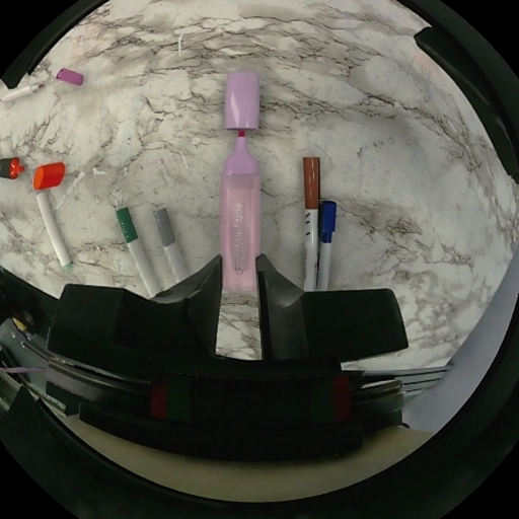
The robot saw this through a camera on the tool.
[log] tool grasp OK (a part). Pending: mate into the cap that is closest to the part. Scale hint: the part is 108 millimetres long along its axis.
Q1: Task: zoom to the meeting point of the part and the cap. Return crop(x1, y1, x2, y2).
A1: crop(180, 100, 290, 210)
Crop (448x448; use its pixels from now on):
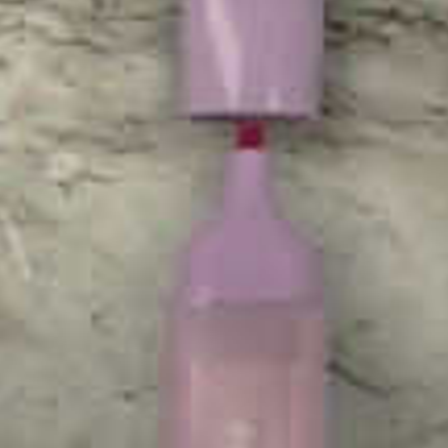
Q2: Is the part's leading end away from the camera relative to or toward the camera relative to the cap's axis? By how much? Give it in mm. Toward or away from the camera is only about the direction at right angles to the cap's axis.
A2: Can't tell exactly from this view: probably between 33.0 mm toward and 6.0 mm toward. I'd look again from closer, or from another side.
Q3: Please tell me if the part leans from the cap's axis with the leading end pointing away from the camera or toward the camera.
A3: Away
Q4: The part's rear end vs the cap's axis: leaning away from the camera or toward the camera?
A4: Toward
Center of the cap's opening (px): (250, 117)
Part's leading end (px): (251, 122)
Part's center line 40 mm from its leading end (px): (245, 363)
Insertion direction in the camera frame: [0.03, -0.89, -0.46]
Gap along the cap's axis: 2.5 mm
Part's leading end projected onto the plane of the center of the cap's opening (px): (251, 107)
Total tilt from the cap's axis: 13°
